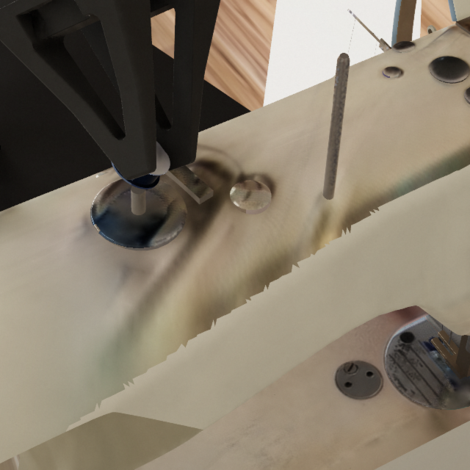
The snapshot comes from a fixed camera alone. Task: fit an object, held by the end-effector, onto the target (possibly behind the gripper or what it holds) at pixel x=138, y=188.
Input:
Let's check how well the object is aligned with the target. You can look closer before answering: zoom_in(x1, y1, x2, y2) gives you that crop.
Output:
zoom_in(80, 120, 180, 220)
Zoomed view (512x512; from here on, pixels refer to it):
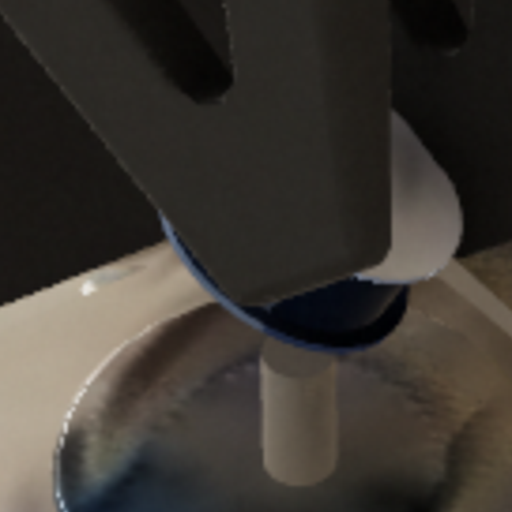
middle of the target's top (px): (298, 351)
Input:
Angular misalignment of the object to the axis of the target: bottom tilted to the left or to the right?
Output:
left
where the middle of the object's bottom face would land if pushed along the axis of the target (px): (283, 330)
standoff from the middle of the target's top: 9 mm
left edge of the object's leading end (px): (157, 195)
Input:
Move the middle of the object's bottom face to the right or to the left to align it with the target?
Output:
right
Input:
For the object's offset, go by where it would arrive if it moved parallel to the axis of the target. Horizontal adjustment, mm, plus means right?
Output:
1 mm
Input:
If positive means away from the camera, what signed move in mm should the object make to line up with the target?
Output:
-2 mm
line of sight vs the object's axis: 54 deg
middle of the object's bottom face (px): (281, 245)
